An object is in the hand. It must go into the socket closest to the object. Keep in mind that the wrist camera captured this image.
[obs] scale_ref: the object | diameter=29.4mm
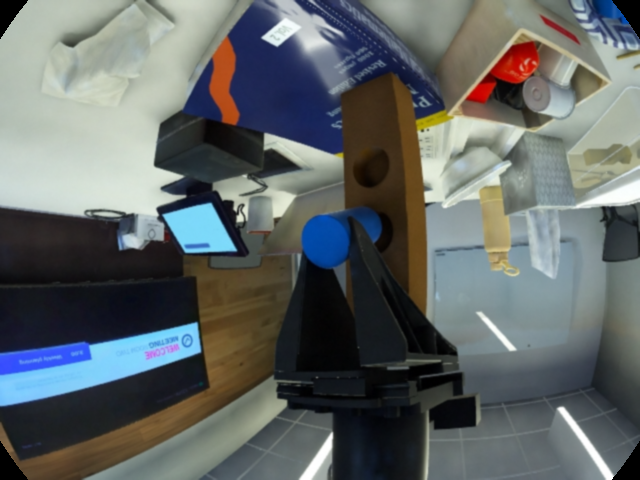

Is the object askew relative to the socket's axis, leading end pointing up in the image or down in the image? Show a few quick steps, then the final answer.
Leading end at (362, 226)
50 mm back along its center line: (332, 238)
If it were straight, that would be at (314, 220)
The difference has a component of 16.3 px down in the image
At about 1.73 px/mm, that's 16.3 / 1.73 = 9.4 mm
Its tail end leans asin(9.4 / 50) = 11° that way, so its leading end points up in the image
=> Up
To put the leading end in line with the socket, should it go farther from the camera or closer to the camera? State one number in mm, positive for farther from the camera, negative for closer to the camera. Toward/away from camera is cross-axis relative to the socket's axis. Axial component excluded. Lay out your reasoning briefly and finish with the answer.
Leading end at (362, 226), socket at (373, 232)
Gap along the axis ≈ 9.0 mm
Pushed straight in, it lands at (369, 227)
Its miss has a component of 4.3 px farther from the camera
Scale that way ≈ 1.1 px/mm
Offset = 4.3 / 1.1 = 3.9 mm
=> -3.9
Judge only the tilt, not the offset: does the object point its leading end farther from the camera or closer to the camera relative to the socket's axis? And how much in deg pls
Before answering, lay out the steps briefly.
Leading end at (362, 226)
50 mm back along its center line: (332, 238)
If it were straight, that would be at (314, 220)
The difference has a component of 16.7 px closer to the camera
At about 1.26 px/mm, that's 16.7 / 1.26 = 13.3 mm
Its tail end leans asin(13.3 / 50) = 15° that way, so its leading end points farther from the camera
=> 15 degrees farther
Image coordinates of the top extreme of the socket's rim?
(375, 209)
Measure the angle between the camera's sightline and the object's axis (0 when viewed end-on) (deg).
22
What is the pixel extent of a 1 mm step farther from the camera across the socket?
1.1
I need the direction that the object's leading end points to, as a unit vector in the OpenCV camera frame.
[0.49, -0.19, 0.85]
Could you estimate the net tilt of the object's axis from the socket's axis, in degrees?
19
